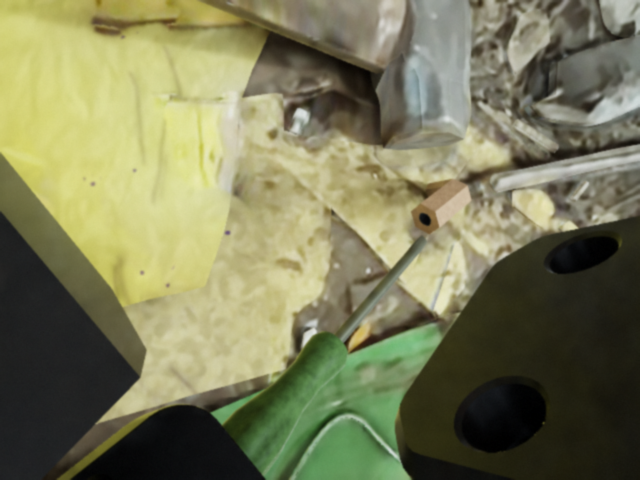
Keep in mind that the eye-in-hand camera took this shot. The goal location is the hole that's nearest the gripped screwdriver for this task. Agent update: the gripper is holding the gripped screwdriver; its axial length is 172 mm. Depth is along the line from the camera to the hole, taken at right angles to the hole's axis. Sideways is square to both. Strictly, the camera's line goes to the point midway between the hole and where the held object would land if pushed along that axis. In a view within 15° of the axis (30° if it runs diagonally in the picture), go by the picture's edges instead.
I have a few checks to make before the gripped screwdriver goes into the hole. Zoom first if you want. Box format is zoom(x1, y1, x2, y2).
zoom(380, 180, 480, 280)
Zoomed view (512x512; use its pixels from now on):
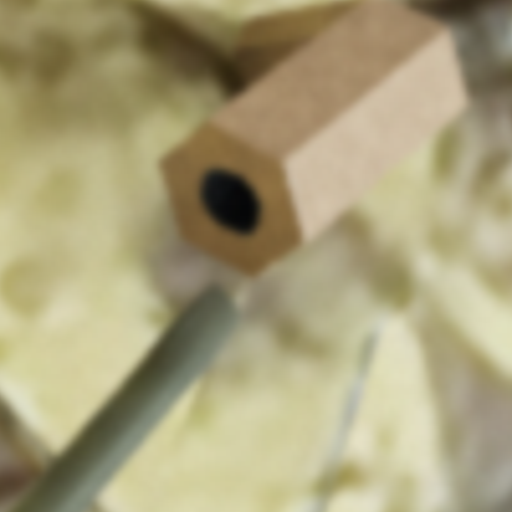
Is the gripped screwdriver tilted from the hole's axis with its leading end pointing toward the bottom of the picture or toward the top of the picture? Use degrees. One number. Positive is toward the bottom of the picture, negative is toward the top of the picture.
-6
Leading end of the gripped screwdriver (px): [228, 300]
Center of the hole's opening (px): [230, 201]
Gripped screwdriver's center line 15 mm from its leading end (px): [147, 394]
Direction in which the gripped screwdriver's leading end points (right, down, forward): [0.60, -0.54, 0.59]
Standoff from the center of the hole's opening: 9.5 mm
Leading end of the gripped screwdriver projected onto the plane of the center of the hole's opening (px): [285, 252]
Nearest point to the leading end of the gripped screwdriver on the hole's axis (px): [172, 248]
